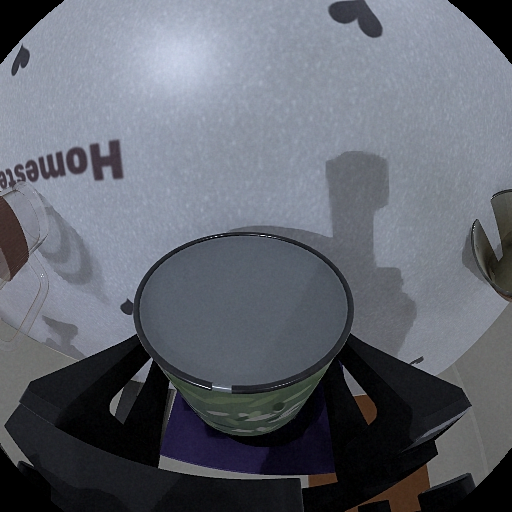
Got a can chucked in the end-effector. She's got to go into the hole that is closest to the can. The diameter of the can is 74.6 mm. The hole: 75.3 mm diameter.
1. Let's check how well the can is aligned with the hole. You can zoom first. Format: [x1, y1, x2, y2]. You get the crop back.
[170, 240, 440, 510]
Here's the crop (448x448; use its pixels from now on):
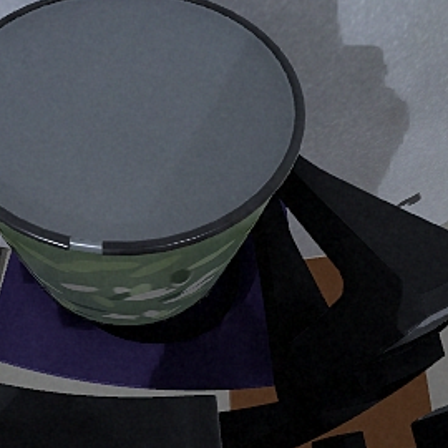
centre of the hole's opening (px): [156, 246]
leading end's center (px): [126, 231]
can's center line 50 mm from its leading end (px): [123, 153]
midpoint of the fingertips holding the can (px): [125, 144]
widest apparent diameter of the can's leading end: 206 px
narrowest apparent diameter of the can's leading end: 176 px
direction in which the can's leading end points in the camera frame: [-0.02, 0.82, 0.57]
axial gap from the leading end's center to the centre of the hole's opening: 4.2 mm
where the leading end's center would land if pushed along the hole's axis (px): [126, 235]
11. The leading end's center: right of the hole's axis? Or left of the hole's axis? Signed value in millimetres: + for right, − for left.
-11.0
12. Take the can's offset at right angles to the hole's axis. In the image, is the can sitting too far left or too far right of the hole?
Left
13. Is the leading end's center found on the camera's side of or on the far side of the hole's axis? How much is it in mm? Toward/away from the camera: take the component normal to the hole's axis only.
far side, 4.3 mm
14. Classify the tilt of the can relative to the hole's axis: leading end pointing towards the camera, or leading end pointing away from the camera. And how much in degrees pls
towards, 1°
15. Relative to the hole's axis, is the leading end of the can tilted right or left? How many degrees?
0°
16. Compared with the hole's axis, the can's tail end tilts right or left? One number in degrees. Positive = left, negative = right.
0
